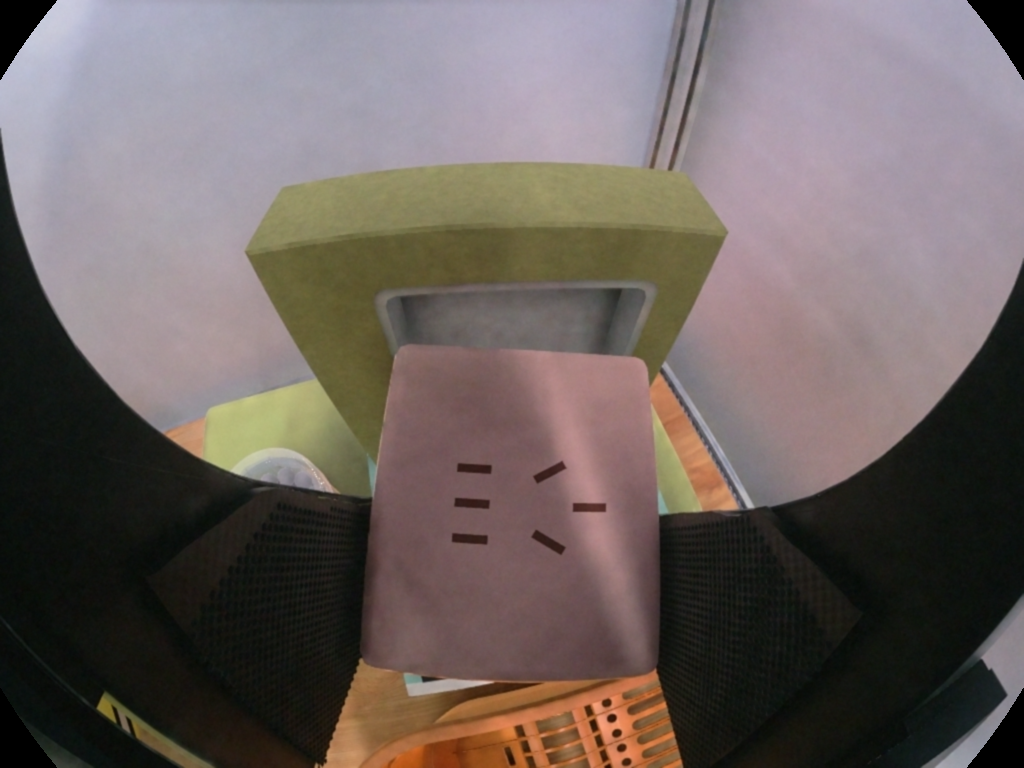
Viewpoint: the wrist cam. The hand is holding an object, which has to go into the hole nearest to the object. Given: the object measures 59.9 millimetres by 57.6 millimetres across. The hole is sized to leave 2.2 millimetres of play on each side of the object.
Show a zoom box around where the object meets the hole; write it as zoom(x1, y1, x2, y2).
zoom(260, 190, 770, 700)
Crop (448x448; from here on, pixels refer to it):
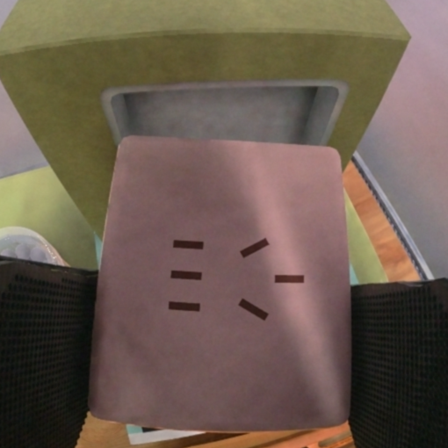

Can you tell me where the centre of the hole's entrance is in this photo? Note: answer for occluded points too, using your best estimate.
(224, 154)

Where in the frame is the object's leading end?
(226, 180)

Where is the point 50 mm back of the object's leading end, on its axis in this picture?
(219, 337)

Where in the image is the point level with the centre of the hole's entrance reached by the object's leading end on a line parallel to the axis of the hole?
(224, 160)

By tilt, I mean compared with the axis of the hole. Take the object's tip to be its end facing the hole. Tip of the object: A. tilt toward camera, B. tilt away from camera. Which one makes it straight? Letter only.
B

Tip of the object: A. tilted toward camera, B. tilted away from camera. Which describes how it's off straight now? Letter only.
A

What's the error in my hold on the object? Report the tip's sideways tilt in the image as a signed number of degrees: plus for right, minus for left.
7°

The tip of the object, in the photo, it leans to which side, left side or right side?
right

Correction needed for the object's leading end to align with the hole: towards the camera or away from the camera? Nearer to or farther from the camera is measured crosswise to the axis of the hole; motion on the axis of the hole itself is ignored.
Towards

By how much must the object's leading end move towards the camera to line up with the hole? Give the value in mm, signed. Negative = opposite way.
3.7
